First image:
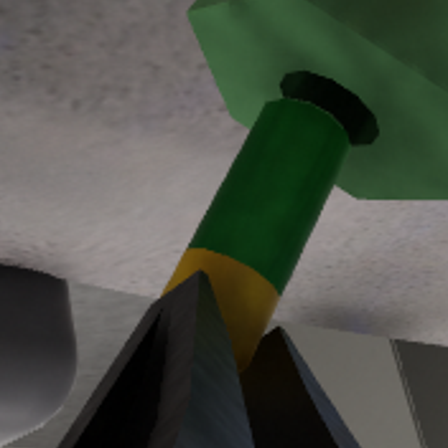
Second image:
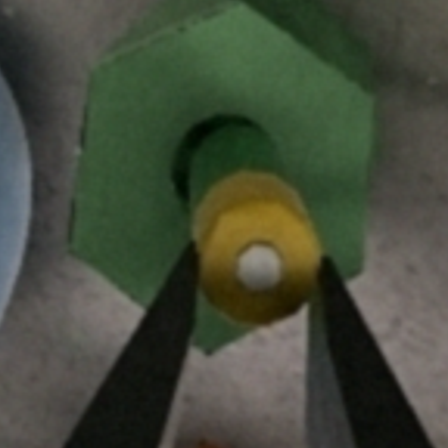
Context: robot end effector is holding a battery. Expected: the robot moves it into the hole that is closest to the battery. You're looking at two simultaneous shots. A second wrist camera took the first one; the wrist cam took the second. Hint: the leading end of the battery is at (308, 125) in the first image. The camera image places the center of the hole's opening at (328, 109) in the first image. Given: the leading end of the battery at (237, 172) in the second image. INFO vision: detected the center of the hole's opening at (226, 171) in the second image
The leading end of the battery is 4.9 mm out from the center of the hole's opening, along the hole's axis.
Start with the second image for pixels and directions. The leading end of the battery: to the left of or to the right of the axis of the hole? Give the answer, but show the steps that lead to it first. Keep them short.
Leading end at (237, 172), hole at (226, 171)
Gap along the axis ≈ 4.9 mm
Pushed straight in, it lands at (234, 168)
Its miss has a component of 7.9 px to the right
Scale that way ≈ 5.59 px/mm
Offset = 7.9 / 5.59 = 1.4 mm
So: right
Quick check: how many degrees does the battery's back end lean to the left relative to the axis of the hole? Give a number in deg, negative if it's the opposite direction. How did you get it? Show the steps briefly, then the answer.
Leading end at (237, 172)
30 mm back along its center line: (250, 228)
If it were straight, that would be at (262, 206)
The difference has a component of 11.4 px to the left
At about 6.85 px/mm, that's 11.4 / 6.85 = 1.7 mm
Its back end leans asin(1.7 / 30) = 3° that way, so its leading end points to the right
So: 3
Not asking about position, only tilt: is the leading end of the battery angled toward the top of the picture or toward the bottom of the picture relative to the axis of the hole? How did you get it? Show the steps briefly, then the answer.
Leading end at (237, 172)
30 mm back along its center line: (250, 228)
If it were straight, that would be at (262, 206)
The difference has a component of 22.2 px toward the bottom of the picture
At about 7.35 px/mm, that's 22.2 / 7.35 = 3.0 mm
Its back end leans asin(3.0 / 30) = 6° that way, so its leading end points toward the top of the picture
So: up
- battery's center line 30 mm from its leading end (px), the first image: (232, 272)
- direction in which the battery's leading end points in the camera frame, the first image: [0.36, -0.73, 0.58]
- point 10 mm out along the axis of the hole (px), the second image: (232, 181)
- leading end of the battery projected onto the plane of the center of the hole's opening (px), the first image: (321, 104)
